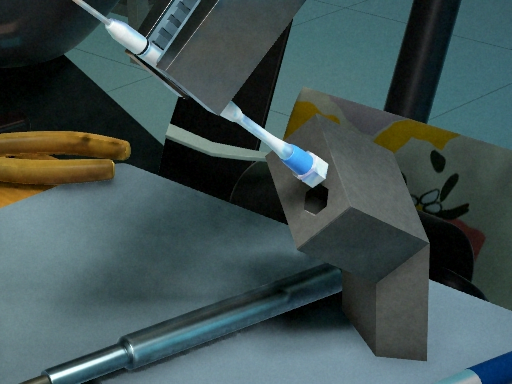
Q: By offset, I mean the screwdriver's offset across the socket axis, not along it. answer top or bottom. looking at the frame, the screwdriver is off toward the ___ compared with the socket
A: top
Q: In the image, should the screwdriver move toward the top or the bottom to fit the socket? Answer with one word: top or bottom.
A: bottom
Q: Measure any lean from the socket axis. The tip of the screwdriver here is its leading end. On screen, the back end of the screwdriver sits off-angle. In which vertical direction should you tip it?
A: Down
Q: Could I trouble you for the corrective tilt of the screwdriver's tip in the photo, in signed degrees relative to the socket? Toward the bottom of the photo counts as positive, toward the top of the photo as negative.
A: -8°
